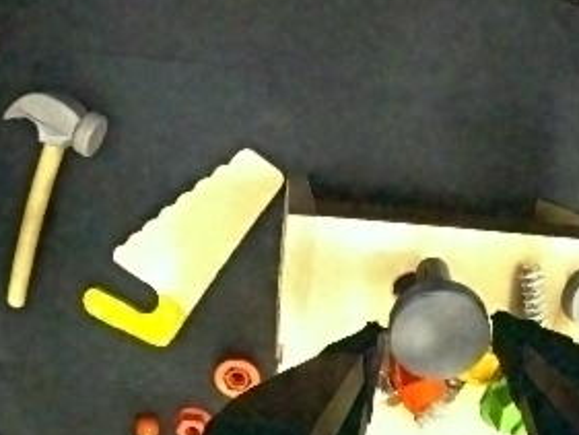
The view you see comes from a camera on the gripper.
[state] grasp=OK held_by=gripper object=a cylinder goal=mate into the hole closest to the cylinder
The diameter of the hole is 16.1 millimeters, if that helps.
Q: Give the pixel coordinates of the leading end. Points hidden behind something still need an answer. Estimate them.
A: (432, 272)
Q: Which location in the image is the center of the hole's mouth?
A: (410, 289)
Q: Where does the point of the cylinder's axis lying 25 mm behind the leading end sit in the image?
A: (435, 298)
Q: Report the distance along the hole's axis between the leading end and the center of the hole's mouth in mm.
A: 11.3 mm
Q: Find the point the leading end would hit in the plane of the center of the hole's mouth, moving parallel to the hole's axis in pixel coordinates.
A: (424, 263)
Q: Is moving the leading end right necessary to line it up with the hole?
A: no
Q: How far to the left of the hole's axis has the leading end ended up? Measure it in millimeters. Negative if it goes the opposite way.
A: -6.6
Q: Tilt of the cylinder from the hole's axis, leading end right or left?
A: right
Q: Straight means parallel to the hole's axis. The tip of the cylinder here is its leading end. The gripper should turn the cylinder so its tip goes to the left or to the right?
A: So the tip goes to the left.
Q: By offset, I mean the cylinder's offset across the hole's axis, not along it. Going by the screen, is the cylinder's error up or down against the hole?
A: The error is up on the screen.
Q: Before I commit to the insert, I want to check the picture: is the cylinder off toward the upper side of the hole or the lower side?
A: It's off toward the upper side in the picture.
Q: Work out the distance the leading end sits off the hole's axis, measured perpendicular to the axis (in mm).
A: 13.3
